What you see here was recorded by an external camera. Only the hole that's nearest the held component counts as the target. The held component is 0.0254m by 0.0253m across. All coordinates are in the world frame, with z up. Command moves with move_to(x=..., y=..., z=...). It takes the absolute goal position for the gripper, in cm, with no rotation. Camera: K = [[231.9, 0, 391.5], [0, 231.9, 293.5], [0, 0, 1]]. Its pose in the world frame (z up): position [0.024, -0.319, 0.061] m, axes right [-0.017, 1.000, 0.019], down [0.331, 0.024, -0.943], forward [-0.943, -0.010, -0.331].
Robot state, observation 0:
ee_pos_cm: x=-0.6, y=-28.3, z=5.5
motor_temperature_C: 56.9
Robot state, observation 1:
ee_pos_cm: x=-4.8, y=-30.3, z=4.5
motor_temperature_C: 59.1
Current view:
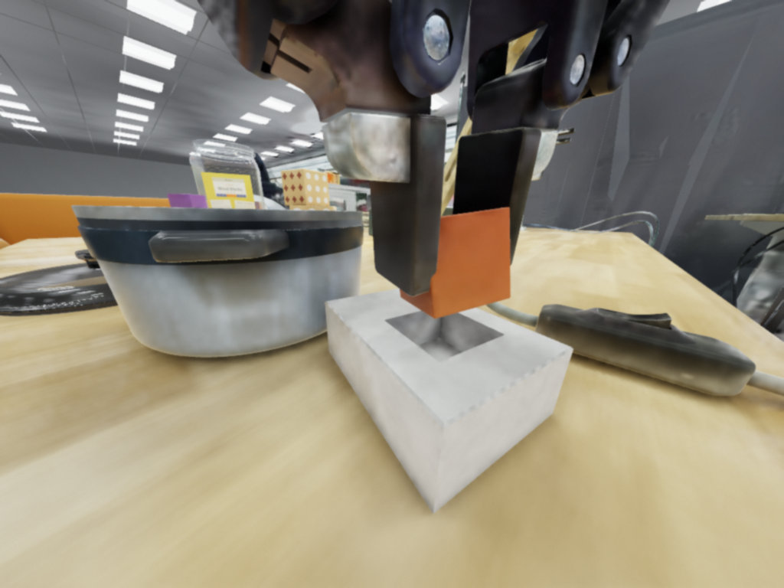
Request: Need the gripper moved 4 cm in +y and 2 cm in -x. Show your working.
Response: Now at x=-4.8, y=-30.3, z=4.5
Move by x=-2.0, y=4.0, z=0.0
x: -4.8 - 2.0 = -6.8
y: -30.3 + 4.0 = -26.3
z: 4.5 + 0.0 = 4.5
Final answer: move_to(x=-6.8, y=-26.3, z=4.5)
